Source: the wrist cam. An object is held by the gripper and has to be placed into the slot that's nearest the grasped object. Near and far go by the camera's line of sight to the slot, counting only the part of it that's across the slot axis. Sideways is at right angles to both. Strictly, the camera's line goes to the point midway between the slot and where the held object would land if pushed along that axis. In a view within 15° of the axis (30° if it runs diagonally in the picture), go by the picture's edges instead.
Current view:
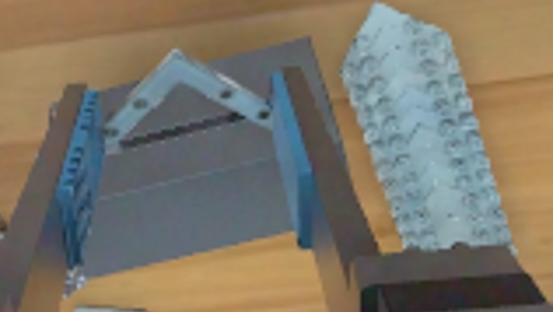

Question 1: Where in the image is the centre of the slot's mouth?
(192, 127)
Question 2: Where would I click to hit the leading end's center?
(190, 139)
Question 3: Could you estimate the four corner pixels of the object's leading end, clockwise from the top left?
(105, 146), (275, 126), (276, 131), (105, 151)
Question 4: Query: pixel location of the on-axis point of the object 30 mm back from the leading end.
(177, 64)
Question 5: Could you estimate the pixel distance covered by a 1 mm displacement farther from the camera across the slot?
2.2
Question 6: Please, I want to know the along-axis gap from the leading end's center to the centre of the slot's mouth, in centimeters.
1.99 cm
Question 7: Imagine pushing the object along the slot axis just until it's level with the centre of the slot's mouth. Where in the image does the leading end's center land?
(208, 177)
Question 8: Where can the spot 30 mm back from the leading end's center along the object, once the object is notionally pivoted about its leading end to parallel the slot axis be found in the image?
(158, 71)
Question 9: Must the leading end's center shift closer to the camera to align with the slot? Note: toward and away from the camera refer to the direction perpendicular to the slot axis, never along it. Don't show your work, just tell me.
No
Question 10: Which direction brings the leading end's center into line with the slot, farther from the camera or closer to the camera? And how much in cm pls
Farther, 2.12 cm
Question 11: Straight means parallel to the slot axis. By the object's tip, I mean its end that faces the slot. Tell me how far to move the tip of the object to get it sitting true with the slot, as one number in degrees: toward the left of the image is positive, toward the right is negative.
-10°
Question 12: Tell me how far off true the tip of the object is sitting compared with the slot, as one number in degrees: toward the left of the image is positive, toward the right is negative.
10°
